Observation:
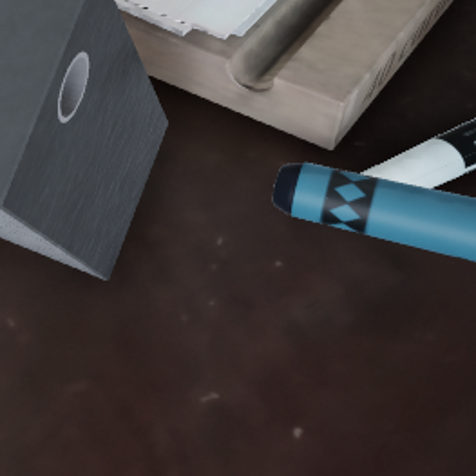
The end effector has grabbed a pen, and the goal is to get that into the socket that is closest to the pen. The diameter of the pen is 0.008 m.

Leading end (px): (274, 184)
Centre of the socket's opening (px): (73, 87)
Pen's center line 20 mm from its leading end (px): (450, 224)
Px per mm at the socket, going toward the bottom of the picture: 5.8
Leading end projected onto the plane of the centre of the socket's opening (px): (58, 119)
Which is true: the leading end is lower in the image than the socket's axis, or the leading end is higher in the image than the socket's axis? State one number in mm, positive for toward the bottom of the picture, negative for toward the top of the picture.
6
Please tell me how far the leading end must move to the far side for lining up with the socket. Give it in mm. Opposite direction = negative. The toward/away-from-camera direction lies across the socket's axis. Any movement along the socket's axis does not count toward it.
3
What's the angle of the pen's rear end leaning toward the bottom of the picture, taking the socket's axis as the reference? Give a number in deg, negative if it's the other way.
-4.3
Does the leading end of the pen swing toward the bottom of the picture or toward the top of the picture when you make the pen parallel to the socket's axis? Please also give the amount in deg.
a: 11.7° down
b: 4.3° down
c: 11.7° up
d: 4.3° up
d
